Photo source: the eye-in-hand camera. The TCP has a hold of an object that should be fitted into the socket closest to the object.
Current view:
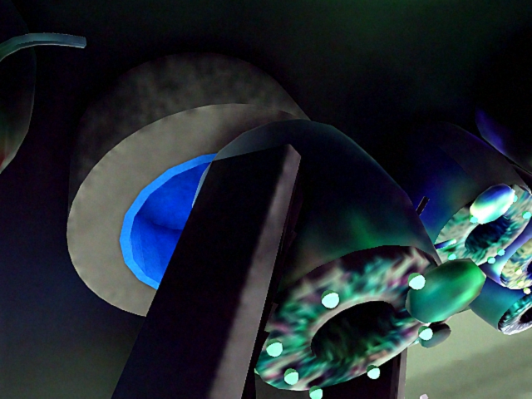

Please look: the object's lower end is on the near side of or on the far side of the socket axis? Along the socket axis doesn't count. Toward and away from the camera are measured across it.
Near side
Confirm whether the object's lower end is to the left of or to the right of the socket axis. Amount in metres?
Right, 0.0202 m
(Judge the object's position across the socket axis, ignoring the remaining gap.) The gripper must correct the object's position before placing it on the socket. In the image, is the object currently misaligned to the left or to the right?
To the right
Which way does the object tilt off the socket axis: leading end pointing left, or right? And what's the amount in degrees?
Right, 1 degree
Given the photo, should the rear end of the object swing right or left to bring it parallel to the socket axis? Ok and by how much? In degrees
Right, 1 degree
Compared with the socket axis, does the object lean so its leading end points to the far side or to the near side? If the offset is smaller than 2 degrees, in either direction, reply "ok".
ok
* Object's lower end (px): [278, 194]
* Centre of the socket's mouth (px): [220, 232]
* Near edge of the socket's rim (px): [185, 169]
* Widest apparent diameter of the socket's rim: 177 px
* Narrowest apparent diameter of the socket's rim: 124 px
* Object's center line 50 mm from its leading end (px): [362, 346]
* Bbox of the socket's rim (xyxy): [130, 160, 300, 290]
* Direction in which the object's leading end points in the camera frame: [-0.30, -0.60, 0.74]
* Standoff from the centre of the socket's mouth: 0.0047 m
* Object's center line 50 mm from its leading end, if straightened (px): [365, 347]
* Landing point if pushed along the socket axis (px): [272, 184]
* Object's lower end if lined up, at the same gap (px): [224, 243]
